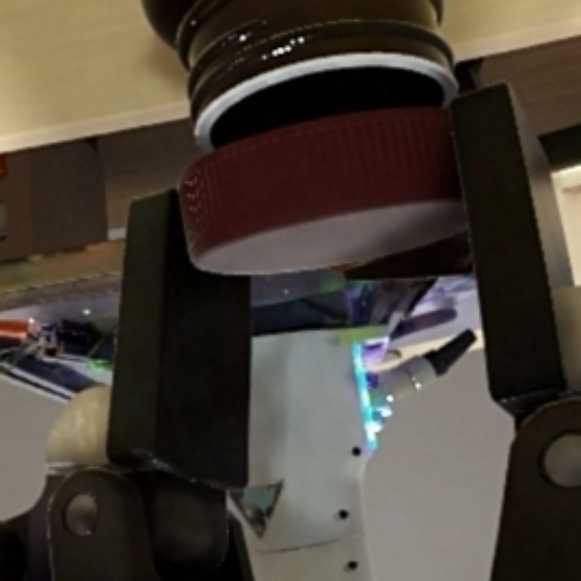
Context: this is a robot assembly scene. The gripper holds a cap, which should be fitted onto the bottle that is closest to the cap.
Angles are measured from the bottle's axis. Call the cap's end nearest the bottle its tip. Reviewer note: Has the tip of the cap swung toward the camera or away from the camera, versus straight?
The tip has swung 6° toward the camera.

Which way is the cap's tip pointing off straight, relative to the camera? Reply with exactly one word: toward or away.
toward

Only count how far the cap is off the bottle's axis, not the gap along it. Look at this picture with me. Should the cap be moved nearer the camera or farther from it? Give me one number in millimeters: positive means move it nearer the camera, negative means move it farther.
+2.3 mm

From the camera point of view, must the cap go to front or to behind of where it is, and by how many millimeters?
To front, 2.3 mm

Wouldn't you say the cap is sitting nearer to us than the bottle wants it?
No
